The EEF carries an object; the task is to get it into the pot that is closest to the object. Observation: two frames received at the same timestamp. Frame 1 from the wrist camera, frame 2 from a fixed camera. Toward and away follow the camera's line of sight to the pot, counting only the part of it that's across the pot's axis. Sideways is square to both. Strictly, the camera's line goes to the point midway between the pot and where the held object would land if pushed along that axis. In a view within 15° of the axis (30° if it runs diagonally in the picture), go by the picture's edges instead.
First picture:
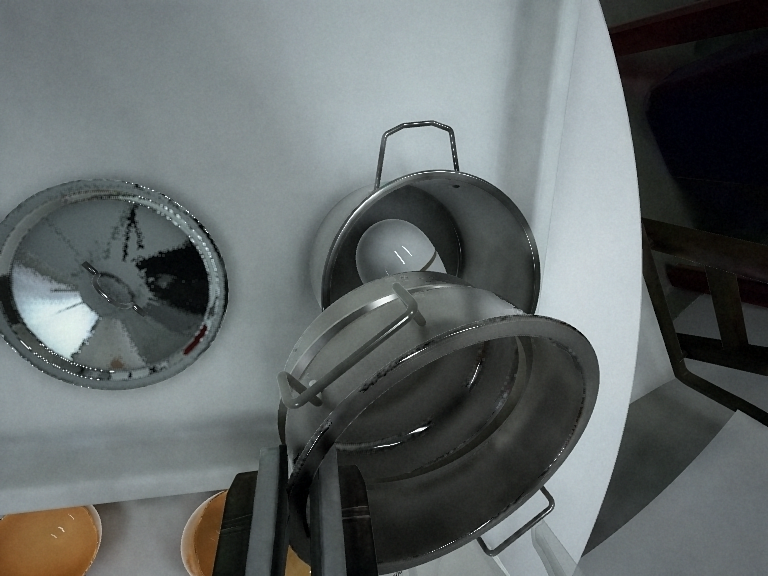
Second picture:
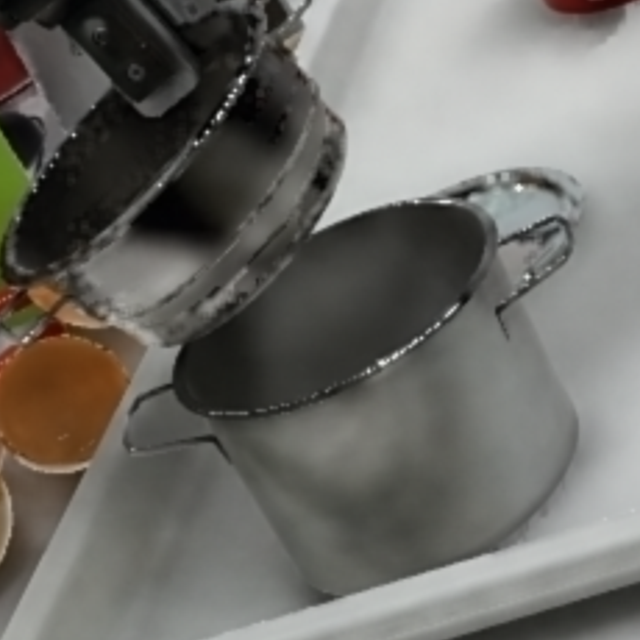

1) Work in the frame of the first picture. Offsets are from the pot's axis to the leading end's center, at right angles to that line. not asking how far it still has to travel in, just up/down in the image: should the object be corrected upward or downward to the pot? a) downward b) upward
b
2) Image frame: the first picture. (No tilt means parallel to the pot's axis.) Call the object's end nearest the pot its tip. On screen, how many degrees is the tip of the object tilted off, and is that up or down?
18°, up
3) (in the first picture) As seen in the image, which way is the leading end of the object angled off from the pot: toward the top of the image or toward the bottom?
top
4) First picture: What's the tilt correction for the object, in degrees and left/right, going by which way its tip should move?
8° right
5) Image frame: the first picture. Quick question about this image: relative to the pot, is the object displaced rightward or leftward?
It's displaced leftward.
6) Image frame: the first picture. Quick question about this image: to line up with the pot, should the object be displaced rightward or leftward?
It should be displaced rightward.
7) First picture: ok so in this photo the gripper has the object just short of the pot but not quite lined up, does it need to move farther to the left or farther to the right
farther to the right
